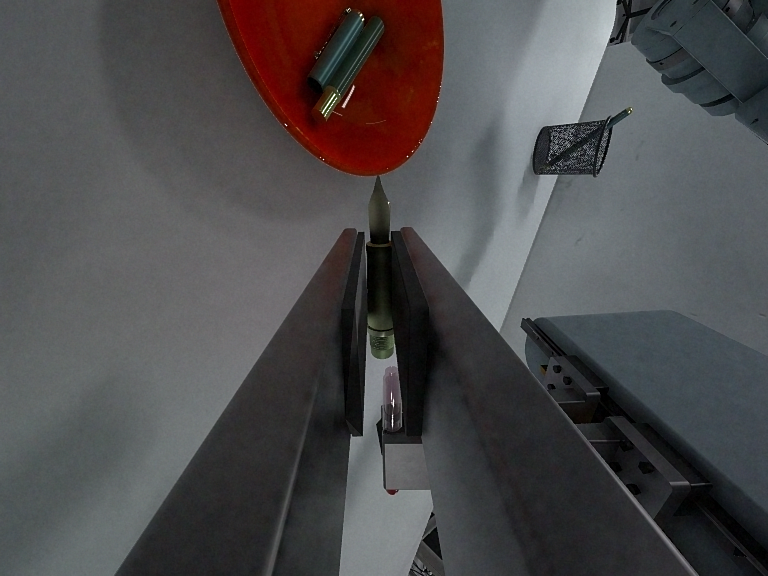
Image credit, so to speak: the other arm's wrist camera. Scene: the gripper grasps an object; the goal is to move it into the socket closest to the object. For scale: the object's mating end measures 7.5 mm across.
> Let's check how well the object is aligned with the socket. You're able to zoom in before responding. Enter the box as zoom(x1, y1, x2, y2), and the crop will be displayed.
zoom(330, 310, 440, 420)
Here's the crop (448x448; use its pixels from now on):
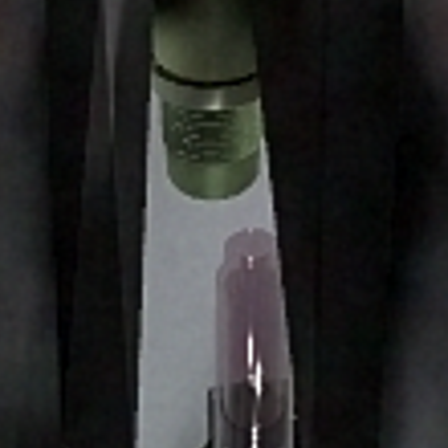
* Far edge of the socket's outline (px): (213, 148)
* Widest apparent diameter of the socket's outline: 79 px
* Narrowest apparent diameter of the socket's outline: 49 px
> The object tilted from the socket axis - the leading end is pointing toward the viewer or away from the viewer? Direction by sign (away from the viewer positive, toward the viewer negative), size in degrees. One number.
0
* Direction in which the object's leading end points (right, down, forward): [-0.01, -0.91, -0.41]
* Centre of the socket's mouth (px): (213, 172)
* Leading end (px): (253, 248)
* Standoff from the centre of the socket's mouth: 6.7 mm
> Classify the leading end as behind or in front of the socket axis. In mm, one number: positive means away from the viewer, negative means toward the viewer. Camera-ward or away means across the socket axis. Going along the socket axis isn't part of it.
-2.4
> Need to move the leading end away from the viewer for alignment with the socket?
Yes
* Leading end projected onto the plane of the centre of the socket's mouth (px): (253, 188)
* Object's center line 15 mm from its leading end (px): (253, 371)
